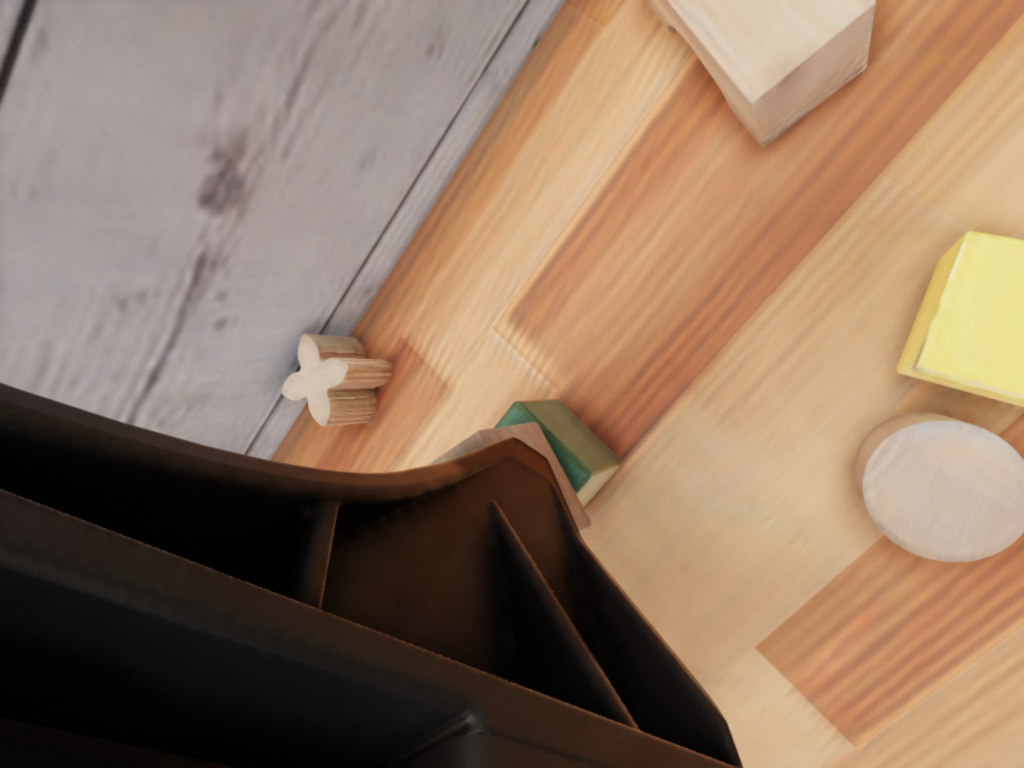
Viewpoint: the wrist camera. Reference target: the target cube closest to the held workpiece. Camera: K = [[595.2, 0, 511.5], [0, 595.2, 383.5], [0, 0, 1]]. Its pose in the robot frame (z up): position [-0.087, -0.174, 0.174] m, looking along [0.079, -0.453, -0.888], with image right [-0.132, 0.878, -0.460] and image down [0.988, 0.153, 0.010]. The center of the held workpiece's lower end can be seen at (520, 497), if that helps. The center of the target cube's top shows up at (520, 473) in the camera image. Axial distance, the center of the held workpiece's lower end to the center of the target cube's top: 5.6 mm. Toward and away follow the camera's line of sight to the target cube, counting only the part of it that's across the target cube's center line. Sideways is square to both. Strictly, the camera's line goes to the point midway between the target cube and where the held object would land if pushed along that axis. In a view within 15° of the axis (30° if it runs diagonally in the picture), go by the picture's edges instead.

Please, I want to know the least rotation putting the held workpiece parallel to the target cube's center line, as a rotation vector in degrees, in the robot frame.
[-1, 0, 0]
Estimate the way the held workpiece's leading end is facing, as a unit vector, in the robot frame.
[-0.01, 0.02, -1.00]
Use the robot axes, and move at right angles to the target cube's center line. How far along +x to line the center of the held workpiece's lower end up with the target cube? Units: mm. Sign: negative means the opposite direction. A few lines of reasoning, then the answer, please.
Move toward the bottom of the picture ≈ -5.9 mm, along [0.86, 0.51, 0.00]
Move to the far side ≈ 0.5 mm, along [0.51, -0.86, 0.00]
x: -5.9 × 0.86 + 0.5 × 0.51 = -4.8 mm
Answer: -4.8
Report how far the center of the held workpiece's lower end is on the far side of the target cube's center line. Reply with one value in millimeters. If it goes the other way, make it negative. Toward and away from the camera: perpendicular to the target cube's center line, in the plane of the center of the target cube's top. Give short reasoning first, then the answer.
Leading end at (520, 497), target cube at (520, 473)
Gap along the axis ≈ 5.6 mm
Pushed straight on, it lands at (529, 493)
Its miss has a component of 1.6 px to the near side
Scale that way ≈ 3.25 px/mm
Offset = 1.6 / 3.25 = 0.5 mm
Answer: -0.5
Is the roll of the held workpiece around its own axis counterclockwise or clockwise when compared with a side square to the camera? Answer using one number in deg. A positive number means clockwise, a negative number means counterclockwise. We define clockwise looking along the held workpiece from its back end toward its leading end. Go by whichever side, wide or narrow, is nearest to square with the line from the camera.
-8
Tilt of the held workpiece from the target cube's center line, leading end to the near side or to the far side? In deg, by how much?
1 deg to the near side
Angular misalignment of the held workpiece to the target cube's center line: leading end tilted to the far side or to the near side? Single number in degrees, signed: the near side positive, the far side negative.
+1
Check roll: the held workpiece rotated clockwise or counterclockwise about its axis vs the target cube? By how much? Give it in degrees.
17 deg clockwise
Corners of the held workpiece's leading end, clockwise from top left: (455, 473), (537, 421), (593, 524), (504, 571)
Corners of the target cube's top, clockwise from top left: (514, 398), (592, 475), (527, 549), (457, 472)
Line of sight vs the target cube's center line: 28 deg
